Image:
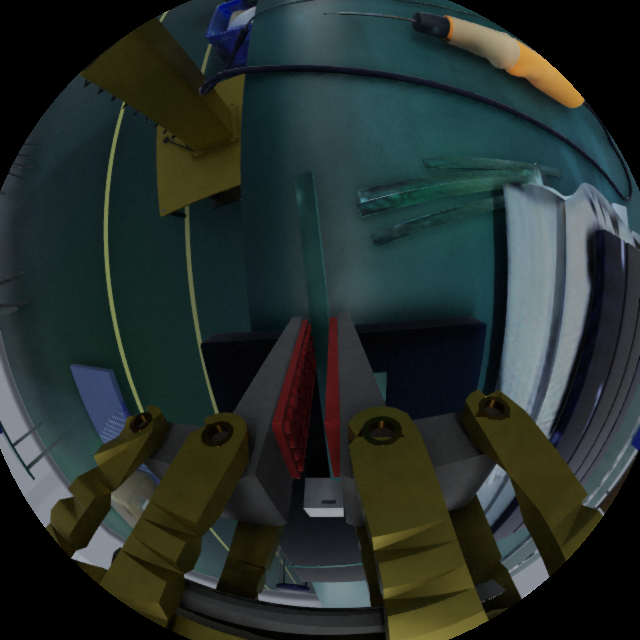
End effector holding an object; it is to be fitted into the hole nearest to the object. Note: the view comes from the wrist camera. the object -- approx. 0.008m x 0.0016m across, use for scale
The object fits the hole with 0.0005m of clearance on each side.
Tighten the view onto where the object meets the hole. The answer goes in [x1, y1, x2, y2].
[290, 430, 390, 530]
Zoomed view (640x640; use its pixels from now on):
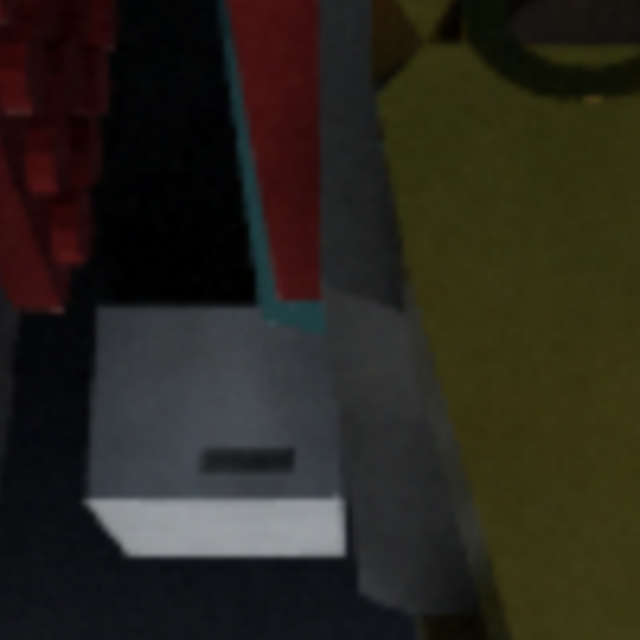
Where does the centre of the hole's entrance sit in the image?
(247, 461)
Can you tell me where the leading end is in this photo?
(306, 324)
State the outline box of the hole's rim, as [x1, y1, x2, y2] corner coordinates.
[200, 448, 293, 472]
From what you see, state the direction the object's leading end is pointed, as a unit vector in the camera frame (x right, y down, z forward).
[0.11, 0.97, 0.20]
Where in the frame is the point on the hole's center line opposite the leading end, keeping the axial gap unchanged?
(233, 413)
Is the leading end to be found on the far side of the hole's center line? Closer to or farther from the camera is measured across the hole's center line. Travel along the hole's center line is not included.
yes
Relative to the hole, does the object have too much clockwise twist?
Yes.
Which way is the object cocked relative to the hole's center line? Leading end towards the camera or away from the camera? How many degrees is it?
Unclear from this view: somewhere between 33 deg towards and 46 deg away. A closer look or another angle would help.
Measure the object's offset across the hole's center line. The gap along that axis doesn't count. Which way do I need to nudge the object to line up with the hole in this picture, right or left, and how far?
Left, 7.7 mm
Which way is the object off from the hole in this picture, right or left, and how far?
Right, 7.7 mm
